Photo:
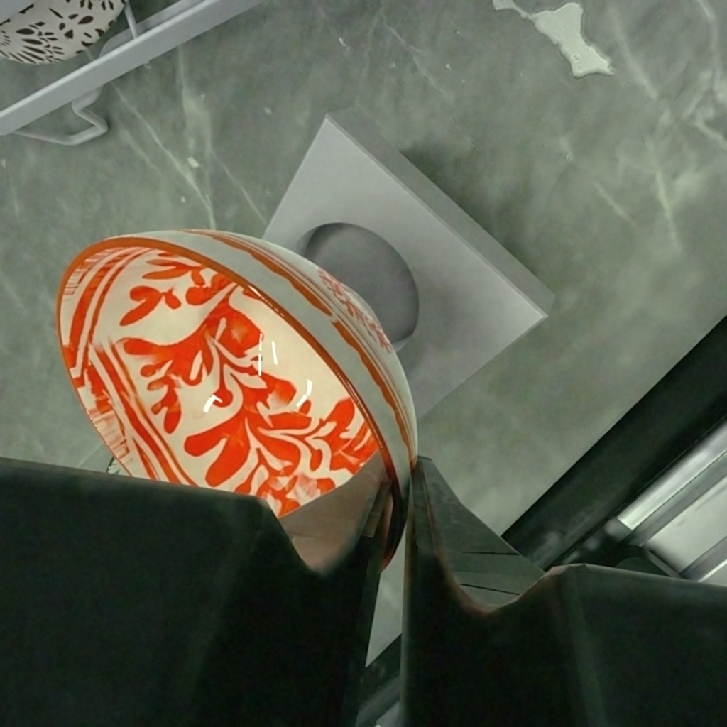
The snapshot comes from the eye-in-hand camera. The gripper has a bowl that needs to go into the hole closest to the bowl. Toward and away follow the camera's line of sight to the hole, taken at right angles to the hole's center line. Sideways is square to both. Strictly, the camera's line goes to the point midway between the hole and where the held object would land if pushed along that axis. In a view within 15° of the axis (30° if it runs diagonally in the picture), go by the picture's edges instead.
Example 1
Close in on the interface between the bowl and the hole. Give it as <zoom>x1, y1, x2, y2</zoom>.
<zoom>50, 210, 430, 590</zoom>
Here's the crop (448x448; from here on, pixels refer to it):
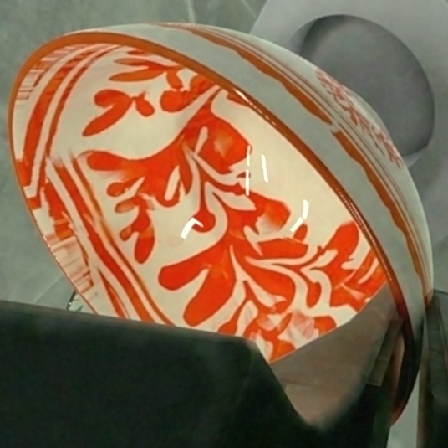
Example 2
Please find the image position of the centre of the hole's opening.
(352, 101)
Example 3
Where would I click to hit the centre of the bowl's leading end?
(329, 147)
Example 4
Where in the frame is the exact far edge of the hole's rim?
(305, 145)
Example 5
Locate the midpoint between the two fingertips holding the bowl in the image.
(417, 282)
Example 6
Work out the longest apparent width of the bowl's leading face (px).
153 px
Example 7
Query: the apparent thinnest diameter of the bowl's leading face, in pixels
110 px
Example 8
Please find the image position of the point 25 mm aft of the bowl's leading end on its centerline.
(283, 189)
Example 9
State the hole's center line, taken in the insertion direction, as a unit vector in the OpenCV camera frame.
[0.43, -0.50, 0.76]
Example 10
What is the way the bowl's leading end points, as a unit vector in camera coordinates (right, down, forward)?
[0.47, -0.51, 0.73]
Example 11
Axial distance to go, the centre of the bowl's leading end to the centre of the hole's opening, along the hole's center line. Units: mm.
8.3 mm
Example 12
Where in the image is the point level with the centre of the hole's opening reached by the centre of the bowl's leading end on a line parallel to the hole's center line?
(341, 136)
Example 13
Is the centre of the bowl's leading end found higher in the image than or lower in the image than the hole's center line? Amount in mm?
lower, 5.6 mm
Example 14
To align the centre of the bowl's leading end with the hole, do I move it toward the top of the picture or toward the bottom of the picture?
up
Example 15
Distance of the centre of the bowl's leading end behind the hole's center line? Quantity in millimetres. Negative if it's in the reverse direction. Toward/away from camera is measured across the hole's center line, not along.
12.4
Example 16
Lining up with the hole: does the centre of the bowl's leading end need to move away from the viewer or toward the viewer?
toward
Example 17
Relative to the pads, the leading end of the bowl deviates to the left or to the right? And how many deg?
right, 19°
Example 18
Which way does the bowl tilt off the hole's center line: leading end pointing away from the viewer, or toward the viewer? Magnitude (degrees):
toward, 3°
